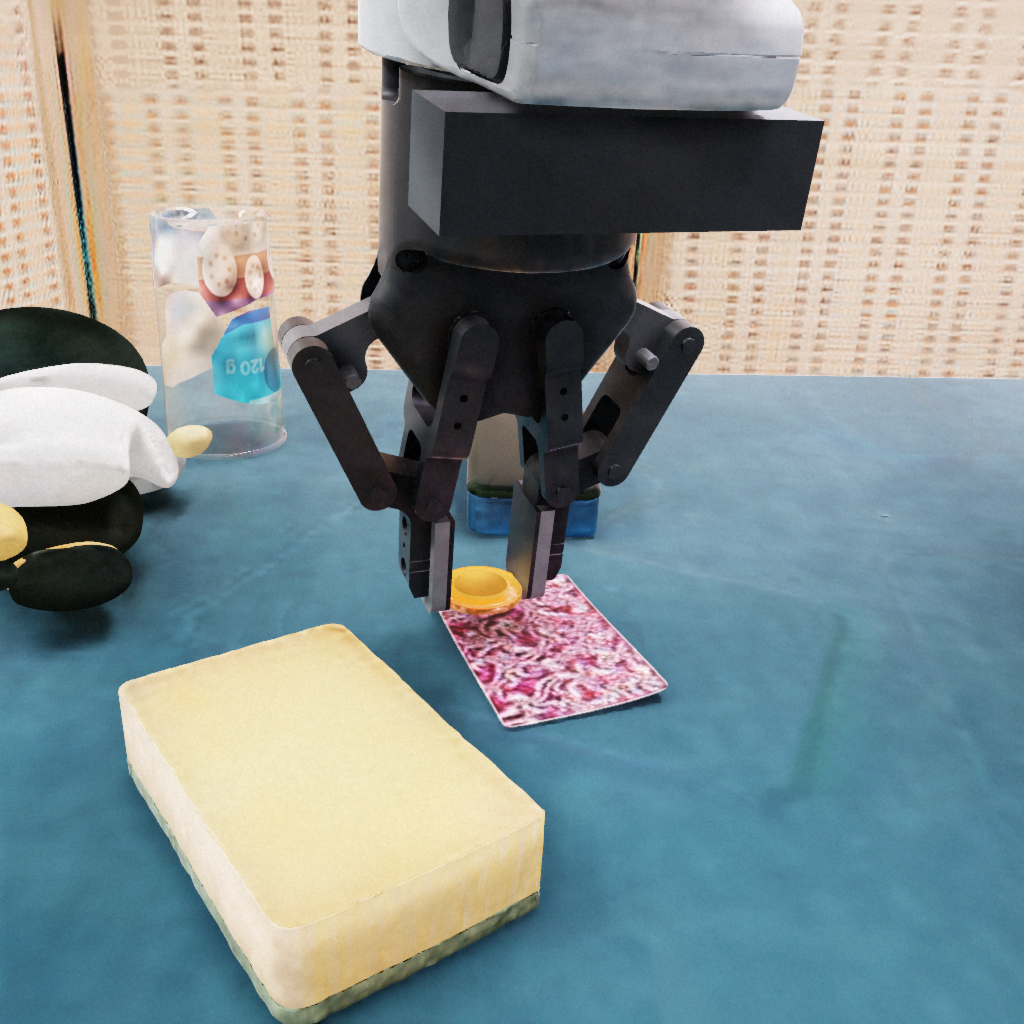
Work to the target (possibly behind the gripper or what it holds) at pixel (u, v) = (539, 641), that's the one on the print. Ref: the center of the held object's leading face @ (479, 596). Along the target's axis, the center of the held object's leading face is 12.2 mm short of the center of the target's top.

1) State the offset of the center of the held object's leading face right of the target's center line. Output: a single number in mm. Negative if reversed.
-21.3
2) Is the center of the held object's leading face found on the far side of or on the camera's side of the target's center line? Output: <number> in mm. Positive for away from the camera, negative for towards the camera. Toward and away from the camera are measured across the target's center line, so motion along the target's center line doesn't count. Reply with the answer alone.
8.6
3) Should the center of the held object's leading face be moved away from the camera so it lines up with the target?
no
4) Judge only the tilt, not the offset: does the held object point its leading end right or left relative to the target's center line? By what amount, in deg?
1 deg left
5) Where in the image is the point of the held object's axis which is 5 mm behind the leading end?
(480, 584)
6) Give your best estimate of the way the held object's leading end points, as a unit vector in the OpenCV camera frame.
[-0.04, 0.91, 0.41]
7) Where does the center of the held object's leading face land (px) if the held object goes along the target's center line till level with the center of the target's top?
(479, 627)
